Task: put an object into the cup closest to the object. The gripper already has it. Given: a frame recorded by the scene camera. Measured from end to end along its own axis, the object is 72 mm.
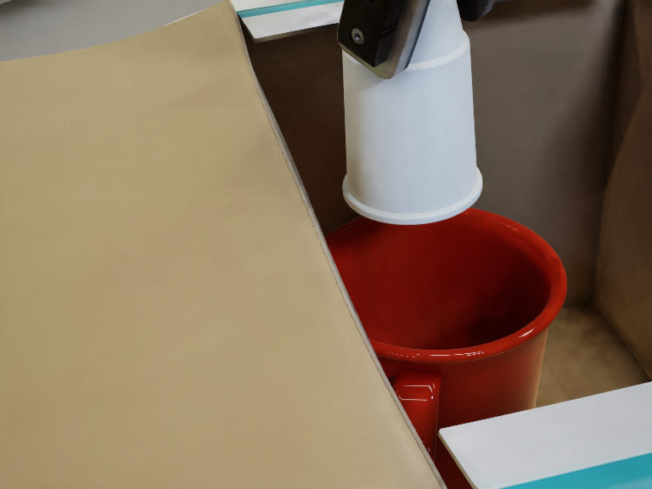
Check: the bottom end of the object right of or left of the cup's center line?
left

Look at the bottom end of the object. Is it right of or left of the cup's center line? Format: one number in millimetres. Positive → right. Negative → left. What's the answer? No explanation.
-6.7

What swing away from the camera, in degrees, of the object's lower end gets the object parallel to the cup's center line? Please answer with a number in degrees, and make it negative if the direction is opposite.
0

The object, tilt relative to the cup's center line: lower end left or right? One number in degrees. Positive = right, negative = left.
2

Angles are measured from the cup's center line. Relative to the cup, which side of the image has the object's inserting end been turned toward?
Right

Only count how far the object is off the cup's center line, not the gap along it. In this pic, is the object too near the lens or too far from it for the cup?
Too far

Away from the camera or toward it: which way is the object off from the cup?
away

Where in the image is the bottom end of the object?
(412, 190)

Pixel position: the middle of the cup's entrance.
(432, 272)

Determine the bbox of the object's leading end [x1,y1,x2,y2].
[343, 156, 482, 228]

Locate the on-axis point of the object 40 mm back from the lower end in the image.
(407, 78)

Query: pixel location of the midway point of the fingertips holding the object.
(411, 33)

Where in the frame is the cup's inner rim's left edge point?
(312, 271)

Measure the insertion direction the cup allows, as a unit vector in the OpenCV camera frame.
[0.05, 0.83, 0.55]

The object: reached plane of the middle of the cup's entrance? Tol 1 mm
no

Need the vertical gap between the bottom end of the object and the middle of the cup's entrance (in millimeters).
30.9 mm

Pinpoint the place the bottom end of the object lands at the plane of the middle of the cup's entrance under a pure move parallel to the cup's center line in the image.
(412, 267)

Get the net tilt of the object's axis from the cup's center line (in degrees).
2°
